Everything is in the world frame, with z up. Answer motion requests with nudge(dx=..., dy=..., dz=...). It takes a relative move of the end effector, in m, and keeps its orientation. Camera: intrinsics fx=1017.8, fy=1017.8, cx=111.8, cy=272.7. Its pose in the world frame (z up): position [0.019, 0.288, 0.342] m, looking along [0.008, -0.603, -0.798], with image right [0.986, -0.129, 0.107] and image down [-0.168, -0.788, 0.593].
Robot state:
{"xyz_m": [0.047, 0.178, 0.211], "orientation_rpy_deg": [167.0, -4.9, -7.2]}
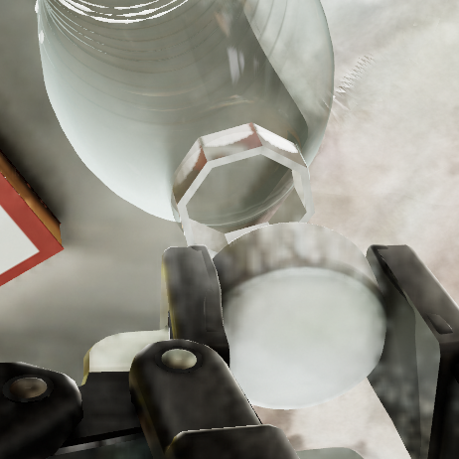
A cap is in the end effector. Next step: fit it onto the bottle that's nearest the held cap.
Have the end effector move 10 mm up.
nudge(dx=0.000, dy=0.000, dz=0.010)
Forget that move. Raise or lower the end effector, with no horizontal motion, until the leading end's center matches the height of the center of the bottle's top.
nudge(dx=0.000, dy=0.000, dz=-0.016)
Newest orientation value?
[167.0, -4.9, -7.2]
